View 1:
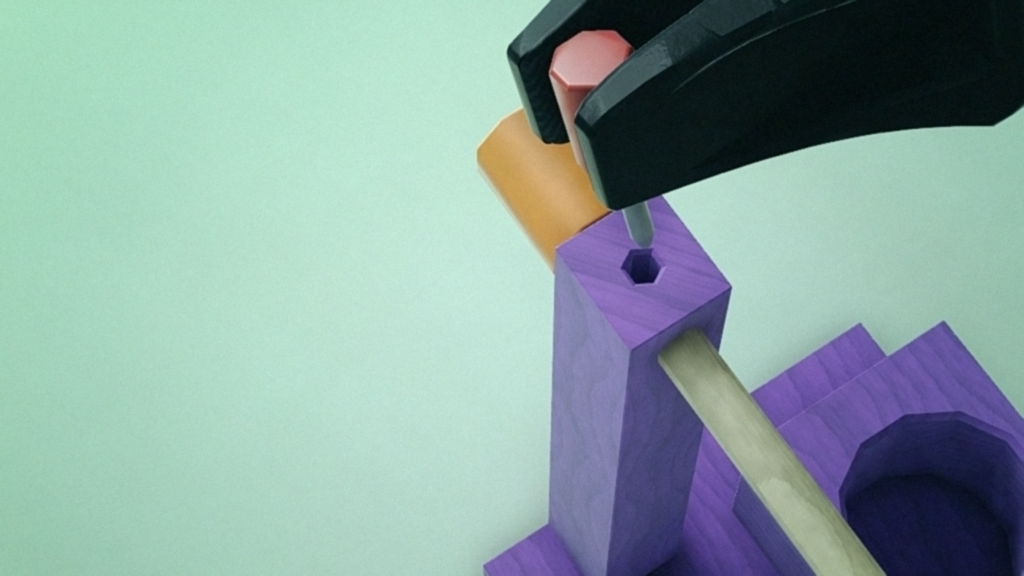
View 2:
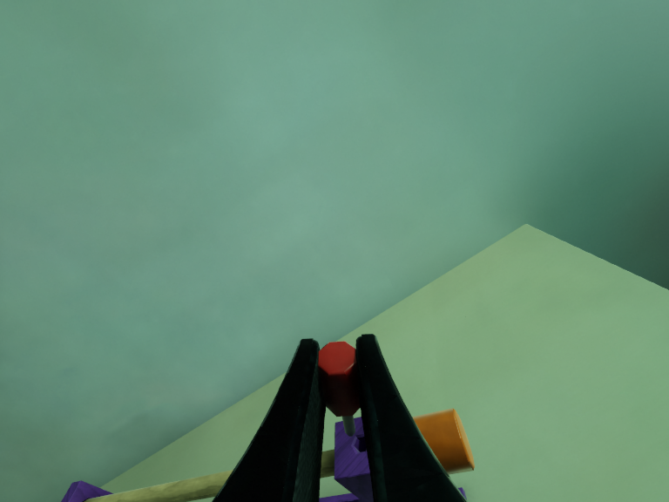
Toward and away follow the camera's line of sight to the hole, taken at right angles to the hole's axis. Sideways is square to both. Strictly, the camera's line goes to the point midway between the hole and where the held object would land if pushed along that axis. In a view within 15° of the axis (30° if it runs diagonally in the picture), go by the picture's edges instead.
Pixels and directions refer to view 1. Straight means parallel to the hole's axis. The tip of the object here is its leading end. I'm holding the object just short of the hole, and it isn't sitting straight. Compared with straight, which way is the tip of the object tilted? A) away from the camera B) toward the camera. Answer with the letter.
B
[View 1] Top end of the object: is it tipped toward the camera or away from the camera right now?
away
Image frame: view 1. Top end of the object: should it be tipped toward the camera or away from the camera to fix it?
toward
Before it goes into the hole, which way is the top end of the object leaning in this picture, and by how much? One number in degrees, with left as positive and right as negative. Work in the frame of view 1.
15°
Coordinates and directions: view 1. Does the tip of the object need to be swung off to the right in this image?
No.
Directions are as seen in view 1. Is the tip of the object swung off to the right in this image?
Yes.
